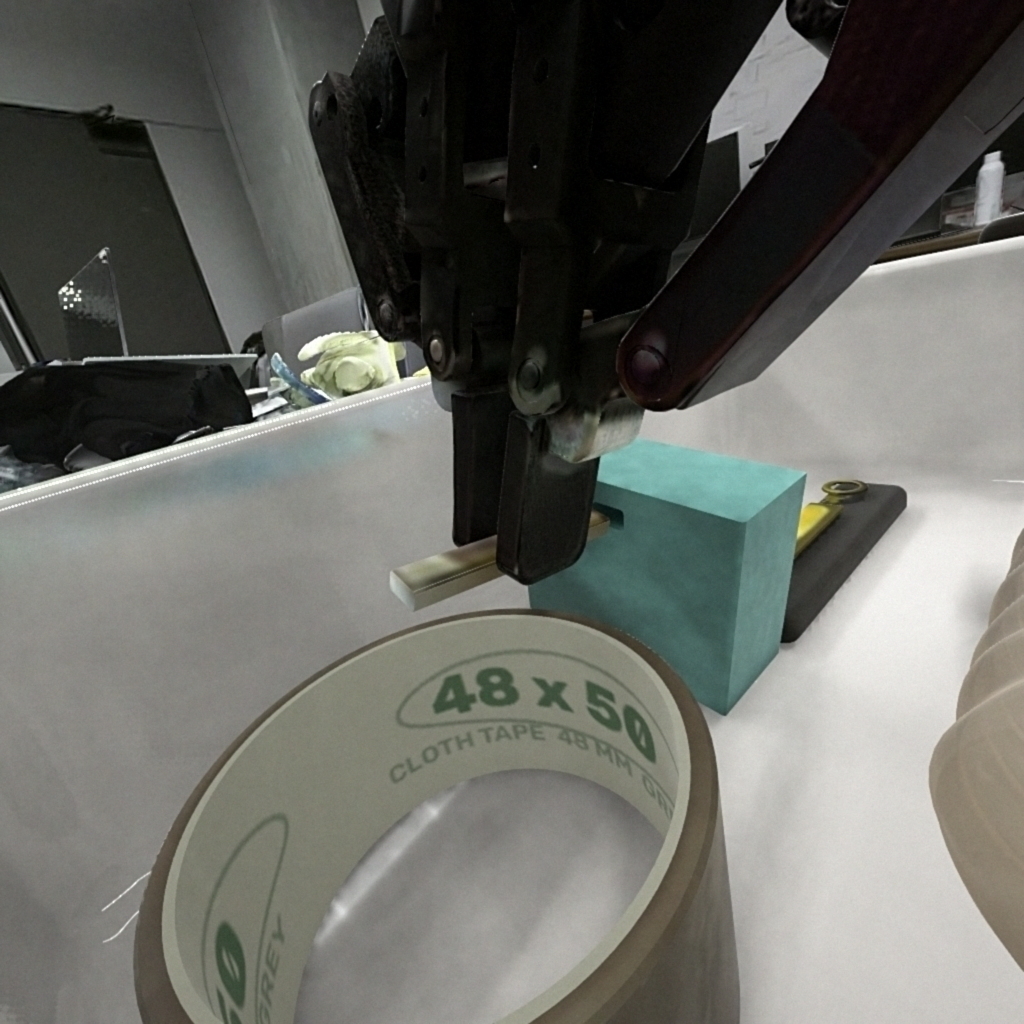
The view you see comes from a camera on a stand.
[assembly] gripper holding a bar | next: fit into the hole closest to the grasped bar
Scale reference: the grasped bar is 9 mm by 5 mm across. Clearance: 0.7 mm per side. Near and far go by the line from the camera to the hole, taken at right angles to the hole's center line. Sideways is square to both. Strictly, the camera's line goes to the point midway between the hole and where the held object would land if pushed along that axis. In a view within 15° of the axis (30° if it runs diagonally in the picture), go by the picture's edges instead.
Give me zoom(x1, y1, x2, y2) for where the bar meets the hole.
zoom(580, 450, 680, 550)
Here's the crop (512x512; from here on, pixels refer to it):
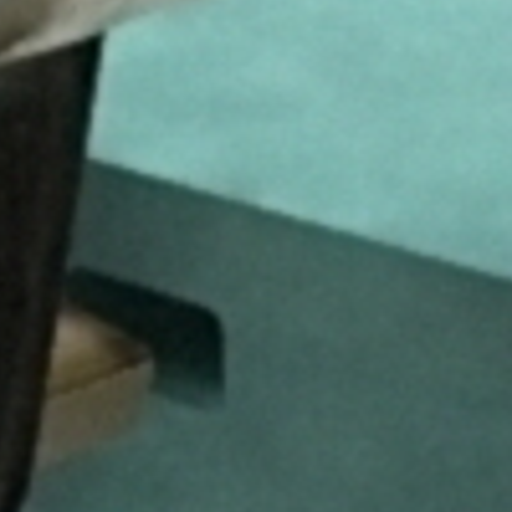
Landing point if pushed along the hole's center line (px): (149, 314)
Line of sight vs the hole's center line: 46 degrees
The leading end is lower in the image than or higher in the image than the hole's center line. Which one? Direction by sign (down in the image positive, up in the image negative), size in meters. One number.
-0.001
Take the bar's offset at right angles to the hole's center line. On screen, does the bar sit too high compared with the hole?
Yes
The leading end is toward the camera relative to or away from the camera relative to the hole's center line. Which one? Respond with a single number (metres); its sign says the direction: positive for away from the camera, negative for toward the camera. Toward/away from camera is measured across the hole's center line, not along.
-0.001
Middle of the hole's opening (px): (144, 339)
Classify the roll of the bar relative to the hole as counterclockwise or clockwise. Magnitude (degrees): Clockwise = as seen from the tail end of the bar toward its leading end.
11 degrees clockwise
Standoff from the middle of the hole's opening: 0.005 m
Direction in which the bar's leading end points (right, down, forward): [0.73, -0.22, 0.64]
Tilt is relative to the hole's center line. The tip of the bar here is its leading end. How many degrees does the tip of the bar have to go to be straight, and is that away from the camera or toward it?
7°, toward the camera
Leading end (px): (83, 354)
